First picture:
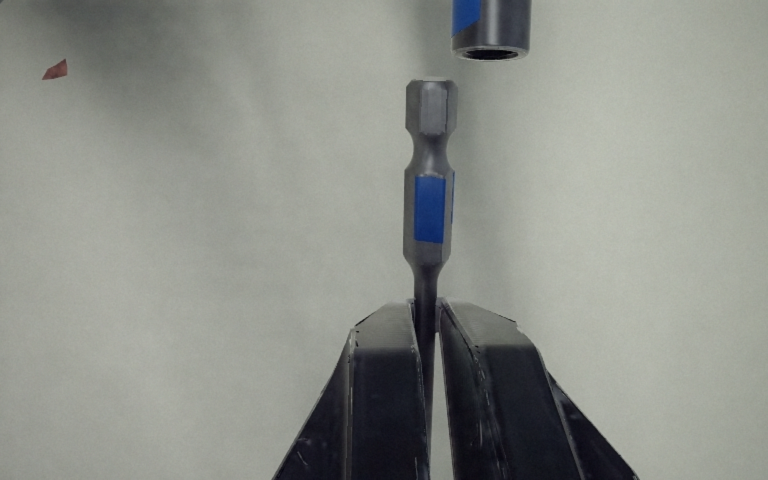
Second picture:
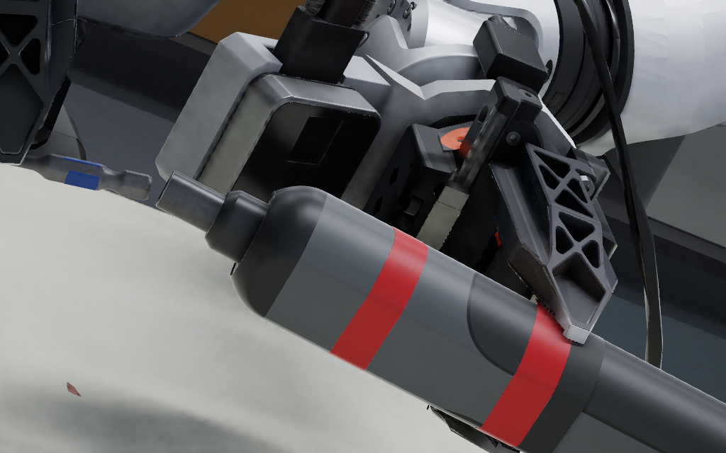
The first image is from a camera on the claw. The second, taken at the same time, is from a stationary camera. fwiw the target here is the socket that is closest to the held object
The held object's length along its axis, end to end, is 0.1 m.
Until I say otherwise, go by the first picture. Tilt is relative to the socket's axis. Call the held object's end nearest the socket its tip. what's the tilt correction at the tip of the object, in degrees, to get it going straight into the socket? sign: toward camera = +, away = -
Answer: -15°

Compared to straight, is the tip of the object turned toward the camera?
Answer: Yes

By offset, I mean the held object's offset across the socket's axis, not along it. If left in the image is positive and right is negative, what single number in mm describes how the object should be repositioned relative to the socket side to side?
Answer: -7.5 mm

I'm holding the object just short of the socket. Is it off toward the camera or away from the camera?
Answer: It's off away from the camera.

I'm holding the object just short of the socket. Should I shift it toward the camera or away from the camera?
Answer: I should shift it toward the camera.

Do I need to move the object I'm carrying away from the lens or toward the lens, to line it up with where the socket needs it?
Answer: I need to move it toward the lens.
